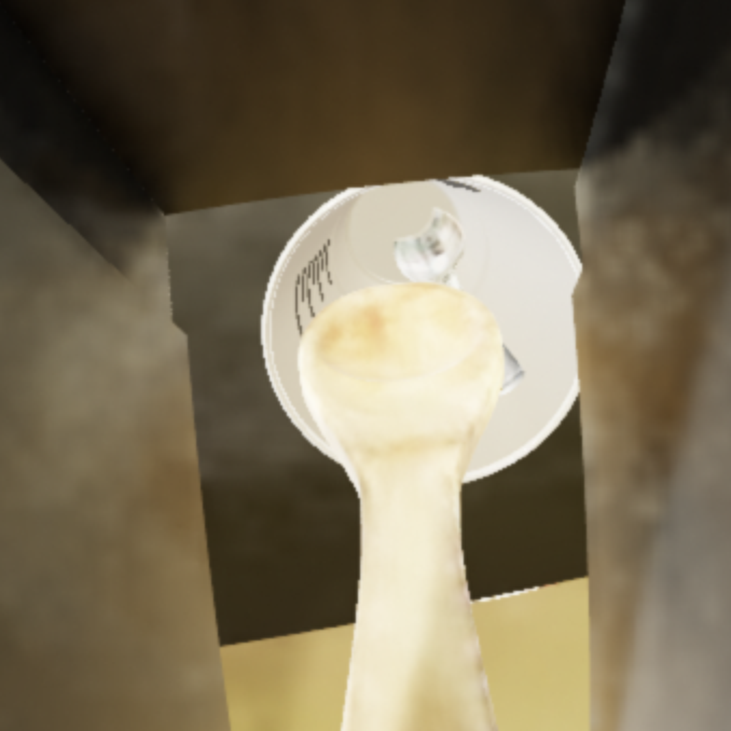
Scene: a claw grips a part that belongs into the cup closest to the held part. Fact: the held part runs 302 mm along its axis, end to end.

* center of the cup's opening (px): (430, 338)
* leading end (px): (395, 293)
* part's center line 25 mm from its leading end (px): (396, 321)
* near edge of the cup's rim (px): (397, 179)
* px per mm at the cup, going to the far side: 3.3
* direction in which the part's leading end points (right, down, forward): [0.02, -0.46, 0.89]
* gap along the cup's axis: 0.009 m
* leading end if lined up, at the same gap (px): (433, 347)
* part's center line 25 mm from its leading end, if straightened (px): (398, 318)
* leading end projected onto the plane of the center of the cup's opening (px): (393, 286)
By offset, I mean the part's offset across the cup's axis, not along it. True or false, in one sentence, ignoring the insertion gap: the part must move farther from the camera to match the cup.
True, it must move farther from the camera.
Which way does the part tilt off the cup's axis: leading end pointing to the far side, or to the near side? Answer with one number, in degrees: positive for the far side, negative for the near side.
-2
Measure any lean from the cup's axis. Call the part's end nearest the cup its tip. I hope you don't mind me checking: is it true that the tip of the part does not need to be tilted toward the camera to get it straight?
Yes
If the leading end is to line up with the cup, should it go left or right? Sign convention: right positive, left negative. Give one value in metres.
+0.007
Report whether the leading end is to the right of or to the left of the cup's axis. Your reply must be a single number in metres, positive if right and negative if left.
-0.007
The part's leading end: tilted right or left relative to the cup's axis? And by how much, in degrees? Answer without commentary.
1° right
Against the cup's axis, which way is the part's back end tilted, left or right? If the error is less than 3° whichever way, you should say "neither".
neither
